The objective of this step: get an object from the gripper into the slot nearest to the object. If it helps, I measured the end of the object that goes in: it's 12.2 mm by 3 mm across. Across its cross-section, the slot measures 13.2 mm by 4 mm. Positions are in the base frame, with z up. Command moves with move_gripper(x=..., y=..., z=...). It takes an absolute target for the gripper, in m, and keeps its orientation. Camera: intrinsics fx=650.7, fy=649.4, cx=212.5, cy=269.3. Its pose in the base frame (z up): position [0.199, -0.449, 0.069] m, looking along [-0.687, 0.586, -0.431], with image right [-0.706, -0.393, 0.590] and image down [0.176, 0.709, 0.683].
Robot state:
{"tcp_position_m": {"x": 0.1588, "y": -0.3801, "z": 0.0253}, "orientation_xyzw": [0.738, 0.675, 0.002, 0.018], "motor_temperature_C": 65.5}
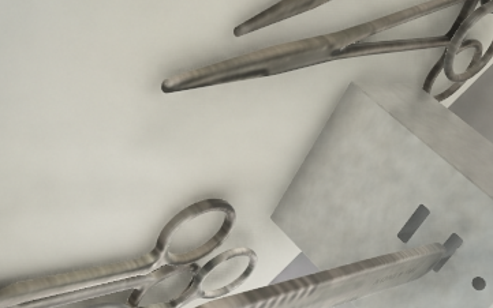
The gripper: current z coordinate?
0.0253
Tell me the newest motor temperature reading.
65.5 C
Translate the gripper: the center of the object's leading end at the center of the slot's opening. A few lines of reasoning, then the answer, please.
Now at {"x": 0.1588, "y": -0.3801, "z": 0.0253}
Move by {"x": -0.0075, "y": 0.0002, "z": -0.0008}
x: 0.1588 - 0.0075 = 0.1513
y: -0.3801 + 0.0002 = -0.3799
z: 0.0253 - 0.0008 = 0.0245
Final answer: move_gripper(x=0.1513, y=-0.3799, z=0.0245)
